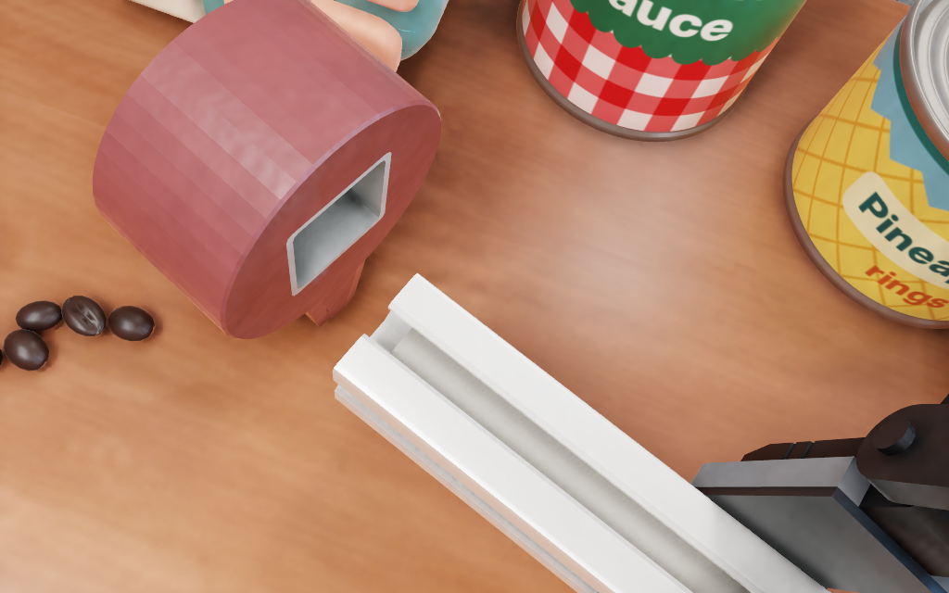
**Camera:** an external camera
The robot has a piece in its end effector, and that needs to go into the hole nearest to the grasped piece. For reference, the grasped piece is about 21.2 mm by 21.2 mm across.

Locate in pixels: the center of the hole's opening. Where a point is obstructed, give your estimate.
[340, 226]
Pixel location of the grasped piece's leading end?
[375, 337]
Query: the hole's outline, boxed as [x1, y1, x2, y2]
[292, 157, 386, 290]
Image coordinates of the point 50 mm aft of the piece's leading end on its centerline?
[614, 526]
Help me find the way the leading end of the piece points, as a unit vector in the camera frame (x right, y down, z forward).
[-0.79, -0.61, 0.11]
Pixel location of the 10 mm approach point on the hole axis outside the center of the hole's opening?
[379, 262]
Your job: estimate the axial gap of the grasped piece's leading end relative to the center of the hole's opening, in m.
0.0207 m
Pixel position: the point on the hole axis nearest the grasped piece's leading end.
[423, 300]
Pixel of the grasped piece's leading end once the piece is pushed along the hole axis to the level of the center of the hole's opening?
[287, 258]
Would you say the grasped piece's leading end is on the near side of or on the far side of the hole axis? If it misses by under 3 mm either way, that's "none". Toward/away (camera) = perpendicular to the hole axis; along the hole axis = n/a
Near side
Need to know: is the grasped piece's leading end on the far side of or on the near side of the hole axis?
Near side
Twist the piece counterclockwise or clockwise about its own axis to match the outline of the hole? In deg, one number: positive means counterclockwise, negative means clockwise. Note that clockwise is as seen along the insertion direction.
-3
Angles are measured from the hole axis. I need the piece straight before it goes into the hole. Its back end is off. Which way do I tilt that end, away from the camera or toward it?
Toward the camera.
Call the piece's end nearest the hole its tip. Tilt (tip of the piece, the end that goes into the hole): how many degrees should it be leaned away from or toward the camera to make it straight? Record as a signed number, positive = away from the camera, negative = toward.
2°
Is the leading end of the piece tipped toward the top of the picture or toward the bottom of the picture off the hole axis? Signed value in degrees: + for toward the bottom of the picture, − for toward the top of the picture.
4
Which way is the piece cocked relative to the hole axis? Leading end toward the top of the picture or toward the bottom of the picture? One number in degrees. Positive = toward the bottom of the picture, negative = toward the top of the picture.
4
